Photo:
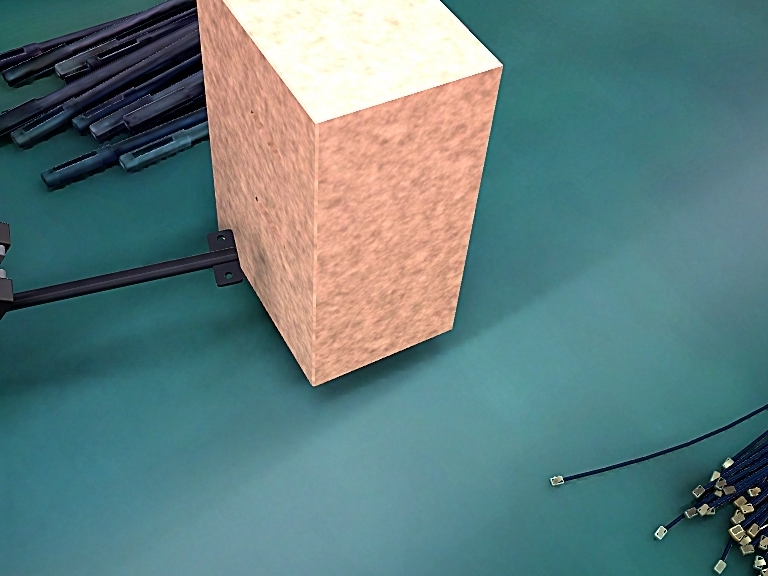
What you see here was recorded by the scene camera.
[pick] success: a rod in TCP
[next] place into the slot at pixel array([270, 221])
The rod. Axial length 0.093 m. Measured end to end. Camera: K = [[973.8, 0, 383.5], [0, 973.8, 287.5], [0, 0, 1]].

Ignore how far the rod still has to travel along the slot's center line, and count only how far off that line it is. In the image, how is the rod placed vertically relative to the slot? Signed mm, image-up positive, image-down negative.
-5.5 mm

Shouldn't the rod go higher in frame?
Yes

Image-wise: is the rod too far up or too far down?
Too far down

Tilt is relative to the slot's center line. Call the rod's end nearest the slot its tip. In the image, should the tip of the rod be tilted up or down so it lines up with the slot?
up

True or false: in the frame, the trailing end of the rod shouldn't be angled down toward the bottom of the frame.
False

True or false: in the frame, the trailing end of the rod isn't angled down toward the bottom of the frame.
True

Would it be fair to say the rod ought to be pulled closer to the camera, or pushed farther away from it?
pulled

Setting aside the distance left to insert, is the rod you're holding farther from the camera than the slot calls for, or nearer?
Farther

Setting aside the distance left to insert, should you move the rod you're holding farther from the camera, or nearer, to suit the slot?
Nearer

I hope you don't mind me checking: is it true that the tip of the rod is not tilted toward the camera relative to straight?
No
